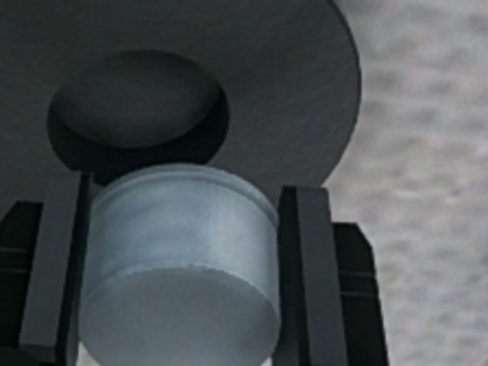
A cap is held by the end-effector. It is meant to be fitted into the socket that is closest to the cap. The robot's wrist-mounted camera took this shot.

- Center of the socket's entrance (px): (138, 124)
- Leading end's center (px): (181, 237)
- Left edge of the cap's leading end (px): (82, 240)
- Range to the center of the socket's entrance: 19.6 cm
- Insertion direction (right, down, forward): [-0.03, -0.76, 0.65]
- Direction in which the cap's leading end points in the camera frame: [0.08, -0.74, 0.66]
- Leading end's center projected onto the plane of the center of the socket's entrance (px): (167, 122)
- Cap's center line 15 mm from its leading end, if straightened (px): (188, 305)
